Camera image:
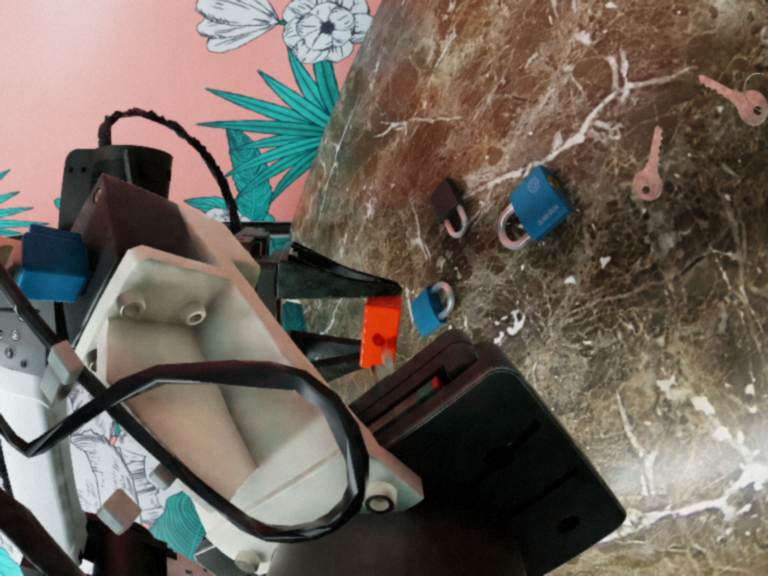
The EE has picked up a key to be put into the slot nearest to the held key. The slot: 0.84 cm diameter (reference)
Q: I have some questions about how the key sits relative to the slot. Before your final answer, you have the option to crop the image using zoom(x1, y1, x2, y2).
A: zoom(330, 290, 430, 390)
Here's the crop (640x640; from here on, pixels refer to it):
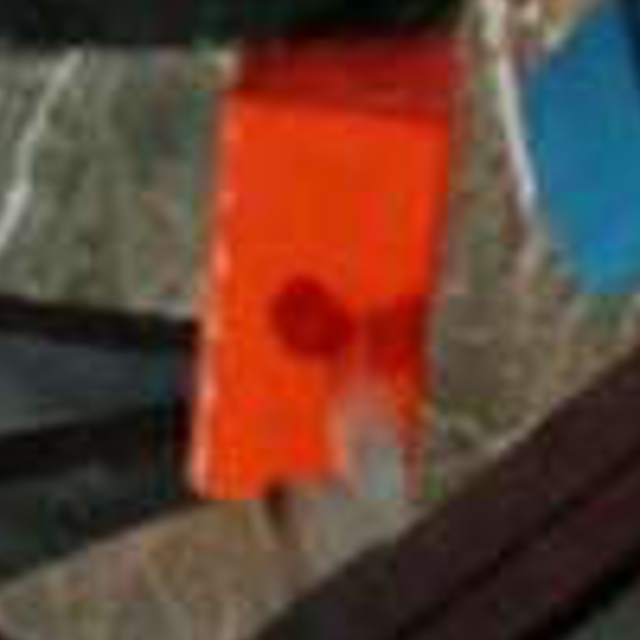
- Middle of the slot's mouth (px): [316, 317]
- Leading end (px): [357, 371]
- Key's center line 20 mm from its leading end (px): [369, 473]
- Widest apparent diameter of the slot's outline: 96 px
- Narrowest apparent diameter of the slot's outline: 86 px
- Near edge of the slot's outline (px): [322, 273]
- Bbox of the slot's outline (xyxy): [268, 273, 363, 360]
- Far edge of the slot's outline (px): [310, 360]
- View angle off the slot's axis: 24°
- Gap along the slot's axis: 2.3 mm
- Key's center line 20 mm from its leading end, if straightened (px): [344, 477]
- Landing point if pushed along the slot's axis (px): [358, 360]
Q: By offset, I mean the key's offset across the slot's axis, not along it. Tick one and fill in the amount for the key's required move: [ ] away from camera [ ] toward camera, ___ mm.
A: Toward camera, 3.6 mm
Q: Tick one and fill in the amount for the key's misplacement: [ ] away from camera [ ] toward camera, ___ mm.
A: Away from camera, 3.6 mm
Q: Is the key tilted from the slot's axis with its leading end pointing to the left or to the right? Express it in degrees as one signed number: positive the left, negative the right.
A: 5
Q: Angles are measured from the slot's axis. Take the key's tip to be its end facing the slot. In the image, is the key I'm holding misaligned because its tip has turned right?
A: No
